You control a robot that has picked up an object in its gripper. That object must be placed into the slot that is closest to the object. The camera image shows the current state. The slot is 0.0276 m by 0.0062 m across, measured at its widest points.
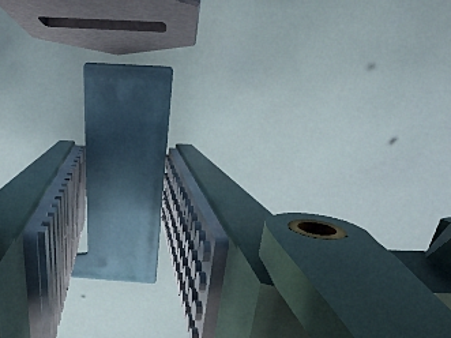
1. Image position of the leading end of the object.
(128, 63)
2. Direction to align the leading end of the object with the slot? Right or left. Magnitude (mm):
6.8 mm left
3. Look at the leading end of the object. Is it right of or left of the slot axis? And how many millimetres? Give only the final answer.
6.8 mm right
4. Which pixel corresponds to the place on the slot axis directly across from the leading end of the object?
(100, 42)
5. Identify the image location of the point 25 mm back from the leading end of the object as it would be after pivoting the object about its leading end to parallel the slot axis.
(119, 164)
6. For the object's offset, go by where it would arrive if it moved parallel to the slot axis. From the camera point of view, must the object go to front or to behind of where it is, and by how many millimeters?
To front, 14.8 mm
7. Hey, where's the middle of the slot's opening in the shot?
(102, 24)
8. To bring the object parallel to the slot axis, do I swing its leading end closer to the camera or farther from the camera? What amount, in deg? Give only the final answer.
18° farther
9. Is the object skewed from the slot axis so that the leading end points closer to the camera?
Yes
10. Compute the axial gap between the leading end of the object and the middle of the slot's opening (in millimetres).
3.6
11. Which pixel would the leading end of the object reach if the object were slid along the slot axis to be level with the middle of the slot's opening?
(129, 47)
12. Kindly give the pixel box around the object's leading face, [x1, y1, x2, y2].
[83, 59, 173, 67]
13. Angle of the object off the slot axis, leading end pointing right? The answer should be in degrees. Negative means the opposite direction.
-2
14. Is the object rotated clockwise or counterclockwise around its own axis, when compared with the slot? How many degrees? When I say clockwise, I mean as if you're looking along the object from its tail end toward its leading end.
6° clockwise
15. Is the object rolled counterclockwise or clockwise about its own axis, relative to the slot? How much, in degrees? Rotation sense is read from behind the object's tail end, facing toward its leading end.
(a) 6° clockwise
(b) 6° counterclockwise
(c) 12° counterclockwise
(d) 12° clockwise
a
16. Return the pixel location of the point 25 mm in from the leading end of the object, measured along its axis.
(121, 160)
